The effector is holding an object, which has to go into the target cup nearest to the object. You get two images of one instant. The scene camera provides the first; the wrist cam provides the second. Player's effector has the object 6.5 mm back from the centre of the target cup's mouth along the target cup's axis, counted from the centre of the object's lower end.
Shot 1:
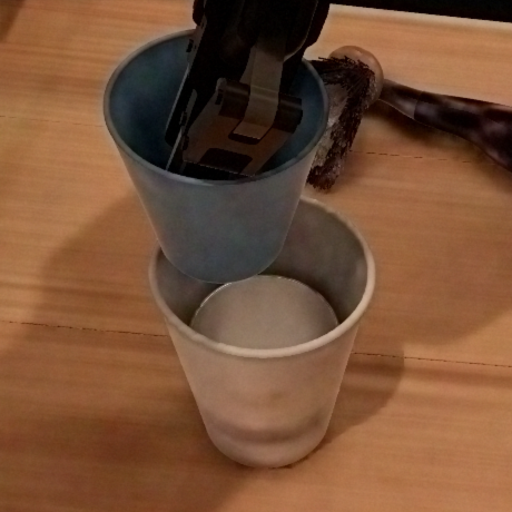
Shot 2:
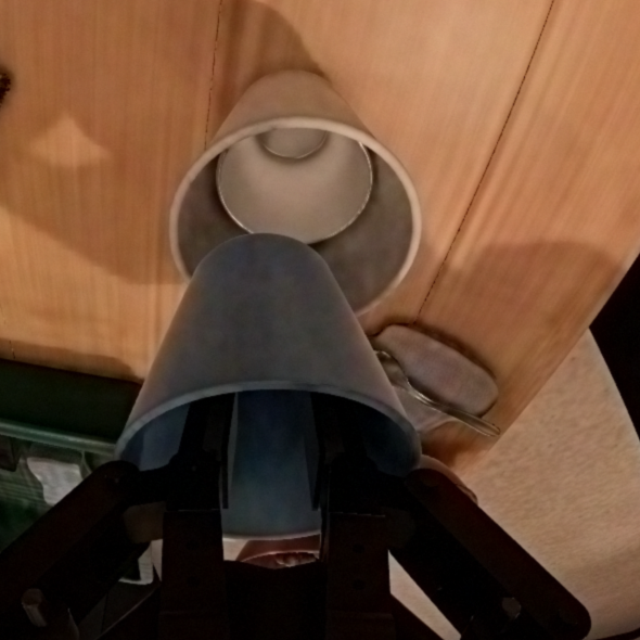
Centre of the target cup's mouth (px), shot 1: (263, 267)
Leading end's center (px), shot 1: (222, 237)
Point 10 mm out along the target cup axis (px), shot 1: (263, 251)
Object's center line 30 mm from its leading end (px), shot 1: (221, 189)
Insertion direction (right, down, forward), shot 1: [-0.09, 0.69, 0.72]
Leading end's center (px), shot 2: (262, 287)
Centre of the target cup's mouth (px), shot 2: (295, 241)
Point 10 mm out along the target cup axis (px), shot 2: (295, 258)
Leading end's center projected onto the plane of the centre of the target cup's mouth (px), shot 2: (262, 276)
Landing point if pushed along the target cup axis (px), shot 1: (223, 247)
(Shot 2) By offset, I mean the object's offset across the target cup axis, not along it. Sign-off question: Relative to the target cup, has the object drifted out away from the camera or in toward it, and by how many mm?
Out away from the camera, 16.6 mm
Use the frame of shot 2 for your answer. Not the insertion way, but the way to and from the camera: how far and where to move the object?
16.6 mm closer to the camera
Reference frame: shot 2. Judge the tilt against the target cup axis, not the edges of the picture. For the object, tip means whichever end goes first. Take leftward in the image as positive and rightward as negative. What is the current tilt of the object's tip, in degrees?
3°
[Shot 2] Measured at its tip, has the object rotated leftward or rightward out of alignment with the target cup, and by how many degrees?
Leftward, 3°
